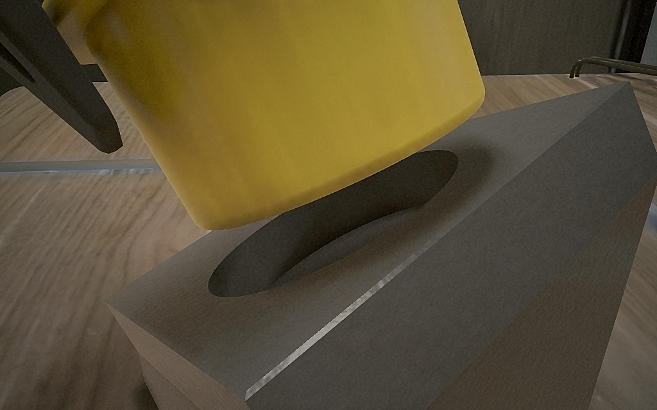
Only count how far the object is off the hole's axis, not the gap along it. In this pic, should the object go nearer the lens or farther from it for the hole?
Farther
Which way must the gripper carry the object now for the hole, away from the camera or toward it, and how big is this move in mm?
Away from the camera, 17.1 mm.
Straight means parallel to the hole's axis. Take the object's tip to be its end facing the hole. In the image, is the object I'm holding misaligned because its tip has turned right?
No
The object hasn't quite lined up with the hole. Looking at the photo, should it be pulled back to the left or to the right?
It should be pulled back to the left.
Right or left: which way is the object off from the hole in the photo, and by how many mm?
Right, 8.2 mm
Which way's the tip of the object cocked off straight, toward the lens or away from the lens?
Toward
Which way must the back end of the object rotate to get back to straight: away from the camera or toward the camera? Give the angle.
Toward the camera, 2°
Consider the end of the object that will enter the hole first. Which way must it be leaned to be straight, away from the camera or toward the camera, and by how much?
Away from the camera, 2°
